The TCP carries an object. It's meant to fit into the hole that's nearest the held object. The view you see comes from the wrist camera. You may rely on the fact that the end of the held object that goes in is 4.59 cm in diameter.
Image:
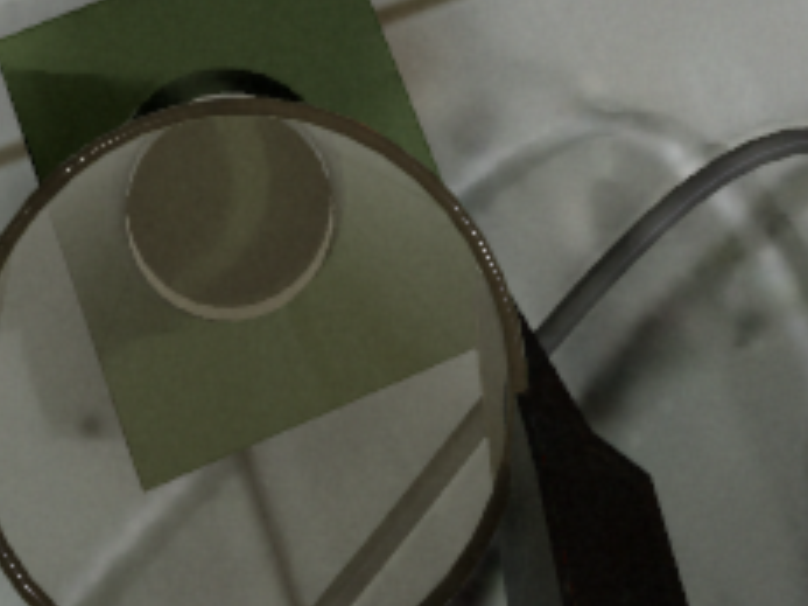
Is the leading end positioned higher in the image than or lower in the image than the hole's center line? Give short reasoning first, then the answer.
Leading end at (229,201), hole at (224,192)
Gap along the axis ≈ 6.2 mm
Pushed straight in, it lands at (228,197)
Its miss has a component of 5.5 px down in the image
Scale that way ≈ 5.38 px/mm
Offset = 5.5 / 5.38 = 1.0 mm
So: lower
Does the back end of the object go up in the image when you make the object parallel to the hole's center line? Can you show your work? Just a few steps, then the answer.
Leading end at (229,201)
50 mm back along its center line: (234,279)
If it were straight, that would be at (233,240)
The difference has a component of 39.3 px down in the image
At about 7.07 px/mm, that's 39.3 / 7.07 = 5.6 mm
Its back end leans asin(5.6 / 50) = 6° that way, so its leading end points up in the image
So: yes
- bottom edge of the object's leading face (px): (228,310)
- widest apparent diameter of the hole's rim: 253 px
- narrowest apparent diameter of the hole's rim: 240 px
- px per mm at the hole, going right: 5.1
